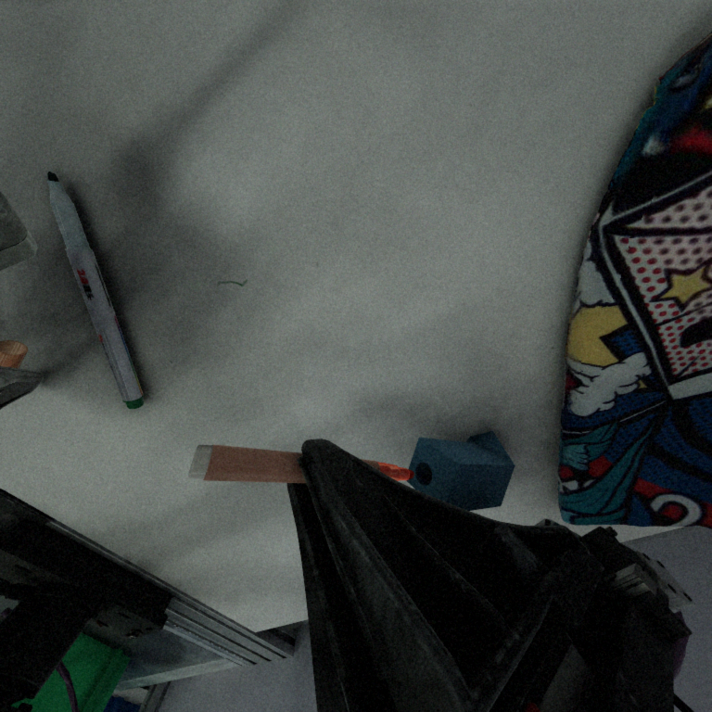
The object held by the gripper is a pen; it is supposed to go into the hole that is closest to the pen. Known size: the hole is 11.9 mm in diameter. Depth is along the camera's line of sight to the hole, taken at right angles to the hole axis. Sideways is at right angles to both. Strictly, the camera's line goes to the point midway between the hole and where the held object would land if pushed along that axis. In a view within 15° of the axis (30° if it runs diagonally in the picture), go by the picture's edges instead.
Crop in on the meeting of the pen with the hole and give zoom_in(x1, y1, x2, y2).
zoom_in(370, 430, 470, 530)
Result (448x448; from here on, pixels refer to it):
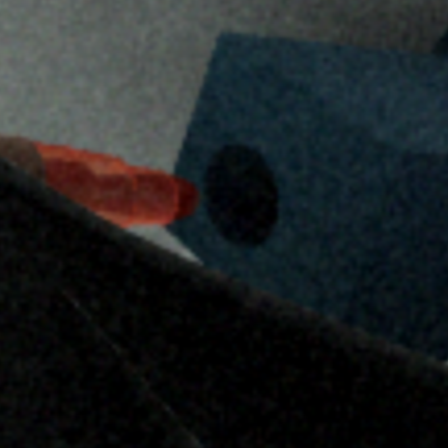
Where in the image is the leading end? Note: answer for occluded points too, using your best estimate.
x=197, y=198
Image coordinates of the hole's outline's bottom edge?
x=246, y=248
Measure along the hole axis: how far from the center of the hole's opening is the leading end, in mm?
7.9 mm
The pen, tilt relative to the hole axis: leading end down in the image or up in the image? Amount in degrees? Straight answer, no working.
Down, 3 deg
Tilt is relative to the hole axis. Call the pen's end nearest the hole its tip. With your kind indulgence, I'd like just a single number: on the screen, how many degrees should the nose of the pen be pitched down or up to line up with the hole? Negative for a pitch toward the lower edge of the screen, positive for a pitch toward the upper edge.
+3°
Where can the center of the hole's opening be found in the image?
x=240, y=195
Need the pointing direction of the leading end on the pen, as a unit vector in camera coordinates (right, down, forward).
[0.85, 0.26, 0.46]
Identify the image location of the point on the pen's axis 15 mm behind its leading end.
x=101, y=192
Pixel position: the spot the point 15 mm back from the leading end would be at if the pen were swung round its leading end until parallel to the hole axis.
x=107, y=198
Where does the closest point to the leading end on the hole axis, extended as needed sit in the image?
x=196, y=195
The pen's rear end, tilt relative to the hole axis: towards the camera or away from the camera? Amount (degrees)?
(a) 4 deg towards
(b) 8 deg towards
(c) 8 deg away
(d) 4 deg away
d
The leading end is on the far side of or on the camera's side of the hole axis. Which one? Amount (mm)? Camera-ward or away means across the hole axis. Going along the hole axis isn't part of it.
Camera's side, 0.1 mm
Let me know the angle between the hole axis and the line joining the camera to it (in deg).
40 deg
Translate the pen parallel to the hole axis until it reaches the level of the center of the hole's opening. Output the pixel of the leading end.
x=241, y=197
